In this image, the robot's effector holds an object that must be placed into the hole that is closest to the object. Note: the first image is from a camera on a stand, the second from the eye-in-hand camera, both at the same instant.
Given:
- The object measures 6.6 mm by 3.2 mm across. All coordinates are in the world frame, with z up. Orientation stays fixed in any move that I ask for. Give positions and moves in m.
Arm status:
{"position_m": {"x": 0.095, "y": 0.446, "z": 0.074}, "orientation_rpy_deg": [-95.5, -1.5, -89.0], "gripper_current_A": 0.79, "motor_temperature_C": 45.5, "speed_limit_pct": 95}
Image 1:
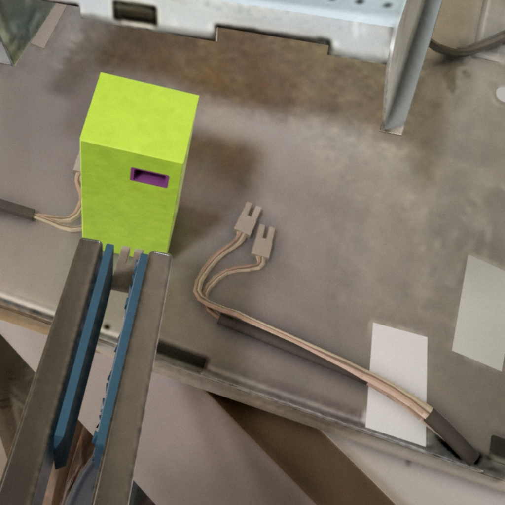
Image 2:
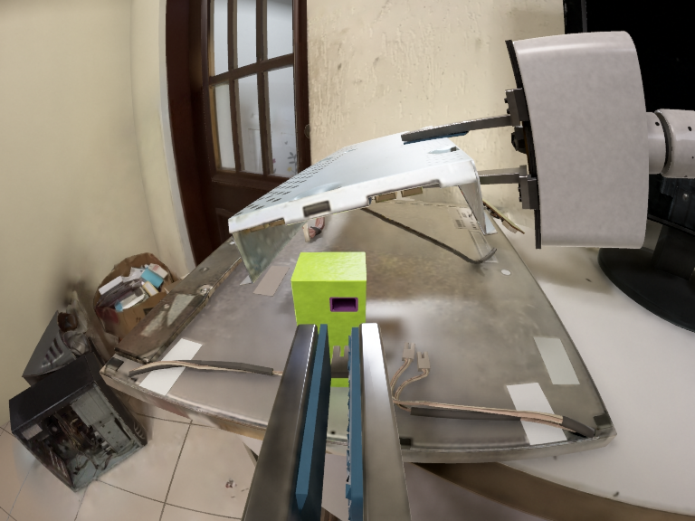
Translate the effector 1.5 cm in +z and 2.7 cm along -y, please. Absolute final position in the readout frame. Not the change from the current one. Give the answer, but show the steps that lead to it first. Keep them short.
Now at {"x": 0.095, "y": 0.446, "z": 0.074}
Move by {"x": 0.000, "y": -0.027, "z": 0.015}
x: 0.095 + 0.000 = 0.095
y: 0.446 - 0.027 = 0.419
z: 0.074 + 0.015 = 0.089
Final answer: {"x": 0.095, "y": 0.419, "z": 0.089}
